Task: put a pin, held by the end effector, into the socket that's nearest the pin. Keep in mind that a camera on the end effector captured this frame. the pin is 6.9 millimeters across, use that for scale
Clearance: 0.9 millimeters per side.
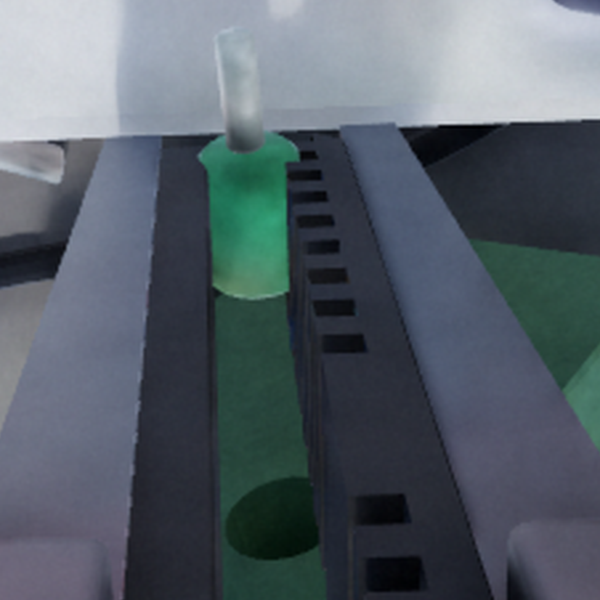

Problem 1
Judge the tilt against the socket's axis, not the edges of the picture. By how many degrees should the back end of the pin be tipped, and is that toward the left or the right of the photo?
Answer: 10°, toward the left.
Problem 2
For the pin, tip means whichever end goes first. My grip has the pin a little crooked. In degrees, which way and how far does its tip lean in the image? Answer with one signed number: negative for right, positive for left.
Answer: 10°
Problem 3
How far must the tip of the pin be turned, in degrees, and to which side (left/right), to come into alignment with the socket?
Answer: 10 degrees, right
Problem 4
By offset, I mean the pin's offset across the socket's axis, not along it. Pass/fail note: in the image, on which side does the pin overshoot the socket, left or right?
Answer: Right
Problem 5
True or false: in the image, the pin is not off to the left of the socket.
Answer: True
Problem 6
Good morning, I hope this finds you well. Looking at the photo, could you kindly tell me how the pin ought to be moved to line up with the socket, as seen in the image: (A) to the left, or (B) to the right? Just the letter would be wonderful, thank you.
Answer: A
